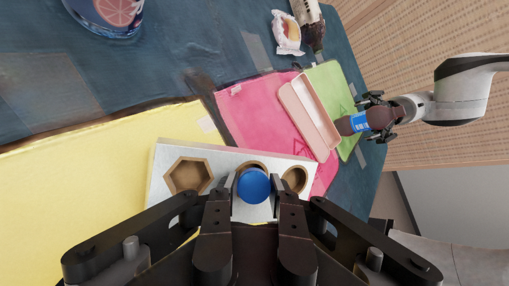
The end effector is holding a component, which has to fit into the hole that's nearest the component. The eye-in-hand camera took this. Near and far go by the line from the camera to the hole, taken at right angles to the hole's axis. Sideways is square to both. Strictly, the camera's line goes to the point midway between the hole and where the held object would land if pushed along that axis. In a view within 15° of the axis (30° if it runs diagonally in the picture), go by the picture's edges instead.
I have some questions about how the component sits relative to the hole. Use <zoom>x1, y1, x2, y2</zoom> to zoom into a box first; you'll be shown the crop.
<zoom>200, 130, 300, 230</zoom>
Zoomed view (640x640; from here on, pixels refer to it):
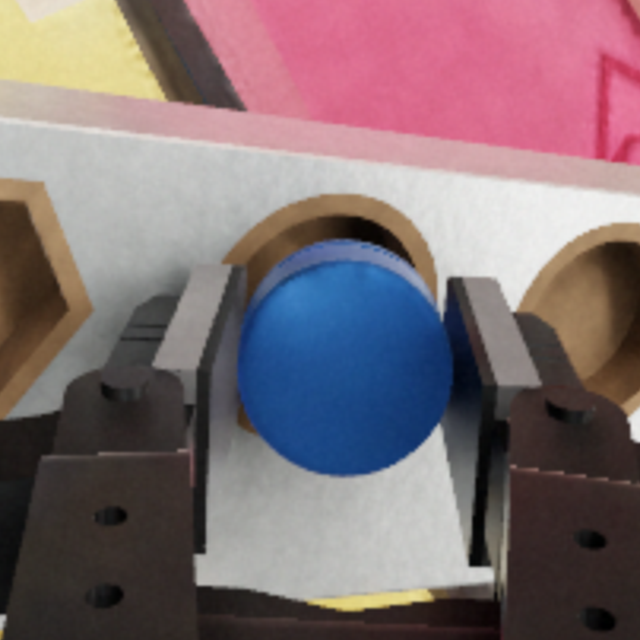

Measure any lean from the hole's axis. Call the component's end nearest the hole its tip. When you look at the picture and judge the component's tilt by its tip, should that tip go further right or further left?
The tip should go further left.

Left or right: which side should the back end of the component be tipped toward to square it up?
Right

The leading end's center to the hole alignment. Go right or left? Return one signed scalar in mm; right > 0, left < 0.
0.1

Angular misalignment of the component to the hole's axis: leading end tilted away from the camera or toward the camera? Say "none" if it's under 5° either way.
away
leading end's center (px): [343, 340]
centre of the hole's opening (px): [323, 319]
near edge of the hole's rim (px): [257, 250]
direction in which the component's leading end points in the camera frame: [-0.01, 0.01, 1.00]
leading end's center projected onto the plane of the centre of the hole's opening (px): [320, 317]
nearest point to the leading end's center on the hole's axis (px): [346, 343]
